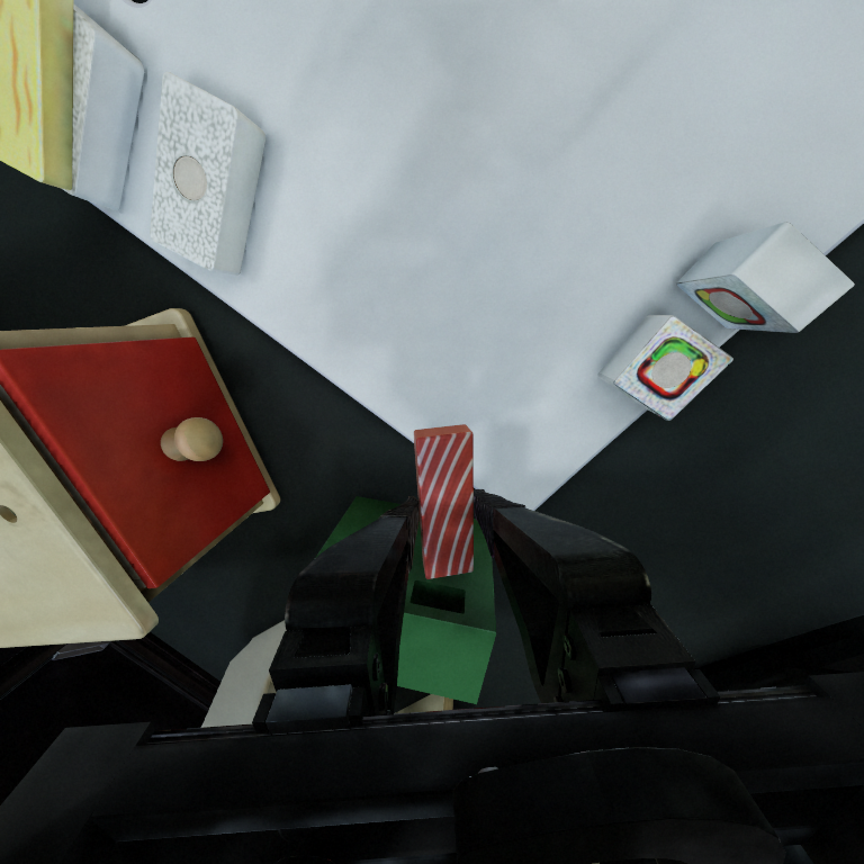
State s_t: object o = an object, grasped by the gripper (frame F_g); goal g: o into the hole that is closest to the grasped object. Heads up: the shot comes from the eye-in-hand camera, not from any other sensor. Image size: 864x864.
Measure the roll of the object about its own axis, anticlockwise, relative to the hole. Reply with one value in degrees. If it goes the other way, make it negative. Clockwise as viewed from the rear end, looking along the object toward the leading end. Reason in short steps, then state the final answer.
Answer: Across its leading end, its midline runs from (424, 572) to (470, 564)
Matched to the hole, that would run from (424, 566) to (471, 569)
So it's rolled about 17° anticlockwise
Answer: 17

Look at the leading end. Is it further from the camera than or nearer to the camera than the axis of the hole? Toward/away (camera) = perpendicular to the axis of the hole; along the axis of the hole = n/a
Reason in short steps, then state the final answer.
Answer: Leading end at (447, 568), hole at (438, 596)
Gap along the axis ≈ 15.5 mm
Pushed straight in, it lands at (444, 590)
Its miss has a component of 6.8 px further from the camera
Scale that way ≈ 1.61 px/mm
Offset = 6.8 / 1.61 = 4.2 mm
Answer: further

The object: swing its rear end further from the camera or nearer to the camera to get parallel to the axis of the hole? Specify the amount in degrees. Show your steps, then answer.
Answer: If it were straight, the object would be seen about 45° from end-on
It's seen about 46° from end-on
Its rear end leans 46 - 45 = 1° further from the camera, so its leading end points nearer to the camera
Answer: 1° nearer

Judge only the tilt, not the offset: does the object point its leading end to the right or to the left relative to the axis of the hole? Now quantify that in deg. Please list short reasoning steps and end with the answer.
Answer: Leading end at (447, 568)
50 mm back along its center line: (444, 481)
If it were straight, that would be at (462, 483)
The difference has a component of 18.3 px to the left
At about 2.22 px/mm, that's 18.3 / 2.22 = 8.2 mm
Its rear end leans asin(8.2 / 50) = 9° that way, so its leading end points to the right
Answer: 9° right

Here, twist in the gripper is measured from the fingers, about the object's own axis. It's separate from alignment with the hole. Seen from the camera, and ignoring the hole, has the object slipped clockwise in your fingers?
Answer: No

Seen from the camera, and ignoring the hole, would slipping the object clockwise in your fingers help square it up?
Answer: Yes

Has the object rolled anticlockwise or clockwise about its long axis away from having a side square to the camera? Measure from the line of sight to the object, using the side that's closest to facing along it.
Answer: anticlockwise
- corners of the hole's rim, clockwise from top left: (414, 579), (465, 589), (464, 614), (409, 602)
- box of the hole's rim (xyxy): [409, 579, 465, 614]
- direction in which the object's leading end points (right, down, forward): [0.05, 0.94, 0.34]
